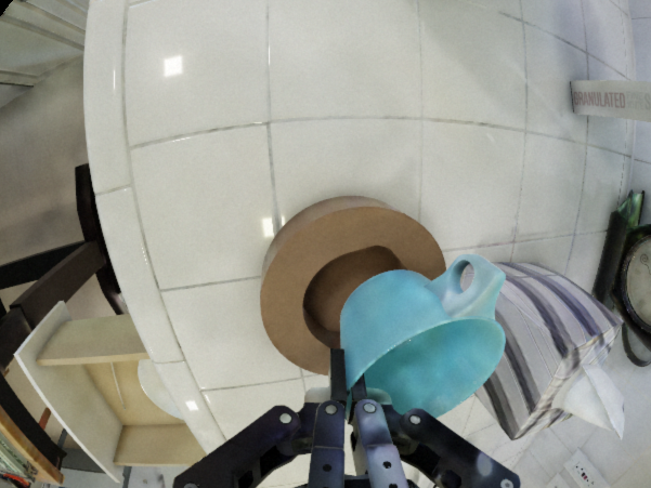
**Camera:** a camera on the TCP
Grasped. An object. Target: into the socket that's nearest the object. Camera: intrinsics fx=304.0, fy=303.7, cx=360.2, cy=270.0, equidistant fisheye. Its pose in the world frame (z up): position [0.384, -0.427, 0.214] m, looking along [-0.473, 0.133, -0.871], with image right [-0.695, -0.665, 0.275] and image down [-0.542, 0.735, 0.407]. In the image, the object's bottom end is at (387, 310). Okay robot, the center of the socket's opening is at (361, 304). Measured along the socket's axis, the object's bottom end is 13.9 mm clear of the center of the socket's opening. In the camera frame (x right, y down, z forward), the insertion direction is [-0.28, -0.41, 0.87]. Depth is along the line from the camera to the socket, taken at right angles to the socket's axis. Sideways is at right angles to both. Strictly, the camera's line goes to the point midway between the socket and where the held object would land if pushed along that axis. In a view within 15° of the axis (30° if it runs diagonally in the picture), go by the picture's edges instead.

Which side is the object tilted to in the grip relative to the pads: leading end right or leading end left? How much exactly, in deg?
left, 14°
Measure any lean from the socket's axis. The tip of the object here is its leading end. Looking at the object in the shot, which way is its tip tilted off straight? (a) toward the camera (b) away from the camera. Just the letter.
a
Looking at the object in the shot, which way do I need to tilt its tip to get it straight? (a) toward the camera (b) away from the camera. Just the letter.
b
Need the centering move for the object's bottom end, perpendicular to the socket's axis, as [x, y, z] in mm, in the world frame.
[10.0, 10.9, 0.0]
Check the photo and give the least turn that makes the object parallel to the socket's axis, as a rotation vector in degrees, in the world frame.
[5, 7, 0]
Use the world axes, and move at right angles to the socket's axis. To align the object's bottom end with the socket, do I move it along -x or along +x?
+x
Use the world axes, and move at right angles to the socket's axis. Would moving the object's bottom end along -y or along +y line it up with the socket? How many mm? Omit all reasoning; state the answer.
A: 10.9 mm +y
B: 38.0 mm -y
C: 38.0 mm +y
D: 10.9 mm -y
A
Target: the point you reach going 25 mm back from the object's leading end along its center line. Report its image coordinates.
(402, 335)
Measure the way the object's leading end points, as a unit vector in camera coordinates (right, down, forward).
[-0.31, -0.53, 0.79]
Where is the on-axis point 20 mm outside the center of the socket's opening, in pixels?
(369, 319)
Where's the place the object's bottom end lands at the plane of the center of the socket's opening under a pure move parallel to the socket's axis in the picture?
(380, 300)
